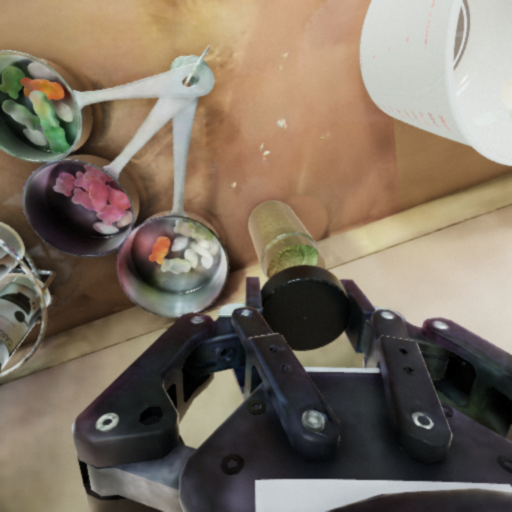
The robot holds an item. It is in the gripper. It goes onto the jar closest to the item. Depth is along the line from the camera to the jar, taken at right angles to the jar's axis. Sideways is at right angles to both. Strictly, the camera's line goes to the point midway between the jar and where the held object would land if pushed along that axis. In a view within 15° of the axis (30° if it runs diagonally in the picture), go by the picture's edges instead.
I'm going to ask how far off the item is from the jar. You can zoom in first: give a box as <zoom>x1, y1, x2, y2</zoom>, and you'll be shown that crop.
<zoom>180, 190, 350, 360</zoom>
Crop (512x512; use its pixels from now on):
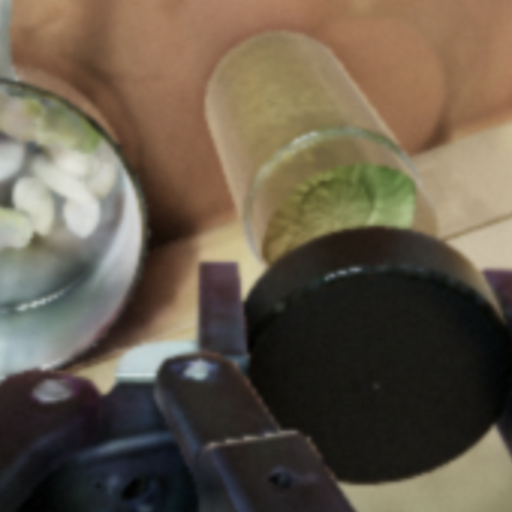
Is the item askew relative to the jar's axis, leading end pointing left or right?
right
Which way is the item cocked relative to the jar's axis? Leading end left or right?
right
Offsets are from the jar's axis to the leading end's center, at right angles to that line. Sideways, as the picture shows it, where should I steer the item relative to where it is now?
Further right
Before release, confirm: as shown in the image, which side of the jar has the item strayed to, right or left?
Left
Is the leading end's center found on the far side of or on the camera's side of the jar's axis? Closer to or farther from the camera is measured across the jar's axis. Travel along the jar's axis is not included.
camera's side
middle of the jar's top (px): (336, 217)
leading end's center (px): (365, 338)
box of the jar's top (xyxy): [257, 144, 414, 284]
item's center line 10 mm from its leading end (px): (374, 375)
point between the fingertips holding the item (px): (354, 312)
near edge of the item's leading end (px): (315, 236)
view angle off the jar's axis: 33°
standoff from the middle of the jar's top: 59 mm
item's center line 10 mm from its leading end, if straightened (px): (382, 374)
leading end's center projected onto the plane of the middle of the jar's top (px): (294, 184)
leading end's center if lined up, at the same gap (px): (418, 376)
